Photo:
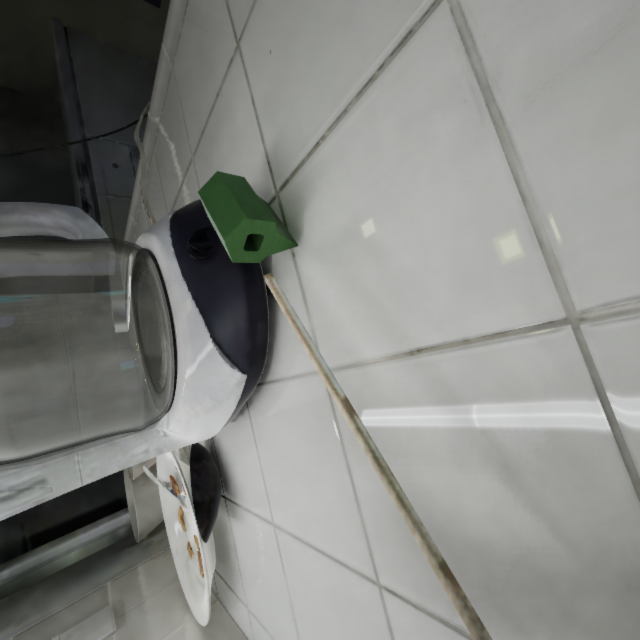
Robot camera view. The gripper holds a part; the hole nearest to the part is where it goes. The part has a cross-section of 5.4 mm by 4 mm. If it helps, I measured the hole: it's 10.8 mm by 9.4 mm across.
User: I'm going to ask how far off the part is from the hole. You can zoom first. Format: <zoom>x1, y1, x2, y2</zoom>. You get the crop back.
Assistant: <zoom>200, 200, 330, 330</zoom>
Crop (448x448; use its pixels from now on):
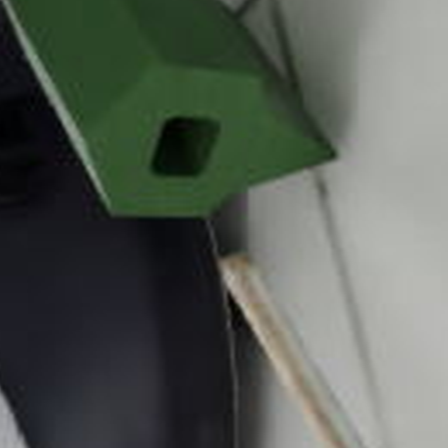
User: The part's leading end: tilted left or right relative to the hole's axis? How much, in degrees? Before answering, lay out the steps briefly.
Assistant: Leading end at (237, 267)
20 mm back along its center line: (300, 374)
If it were straight, that would be at (302, 375)
The difference has a component of 0.7 px left
At about 7.88 px/mm, that's 0.7 / 7.88 = 0.1 mm
Its rear end leans asin(0.1 / 20) = 0° that way
=> 0 degrees
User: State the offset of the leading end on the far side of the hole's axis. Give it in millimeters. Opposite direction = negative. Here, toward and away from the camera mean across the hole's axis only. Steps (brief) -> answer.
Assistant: Leading end at (237, 267), hole at (185, 147)
Gap along the axis ≈ 25.5 mm
Pushed straight in, it lands at (166, 149)
Its miss has a component of 7.8 px closer to the camera
Scale that way ≈ 5.11 px/mm
Offset = 7.8 / 5.11 = 1.5 mm
=> -1.5
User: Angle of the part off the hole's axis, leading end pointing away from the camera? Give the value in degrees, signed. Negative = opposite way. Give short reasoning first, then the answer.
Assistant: Leading end at (237, 267)
20 mm back along its center line: (300, 374)
If it were straight, that would be at (302, 375)
The difference has a component of 1.2 px closer to the camera
At about 4.13 px/mm, that's 1.2 / 4.13 = 0.3 mm
Its rear end leans asin(0.3 / 20) = 1° that way, so its leading end points farther from the camera
=> 1
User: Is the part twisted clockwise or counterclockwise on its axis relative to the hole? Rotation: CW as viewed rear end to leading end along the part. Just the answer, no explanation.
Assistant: Counterclockwise
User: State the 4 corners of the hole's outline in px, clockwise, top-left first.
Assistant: (166, 114), (224, 119), (202, 178), (146, 175)
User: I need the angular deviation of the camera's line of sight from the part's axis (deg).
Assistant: 51
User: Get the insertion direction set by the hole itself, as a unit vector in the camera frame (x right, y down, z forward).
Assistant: [-0.49, -0.75, 0.44]
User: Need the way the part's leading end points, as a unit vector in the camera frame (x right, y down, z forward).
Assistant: [-0.48, -0.75, 0.46]
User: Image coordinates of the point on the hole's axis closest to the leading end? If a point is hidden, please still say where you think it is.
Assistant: (256, 264)
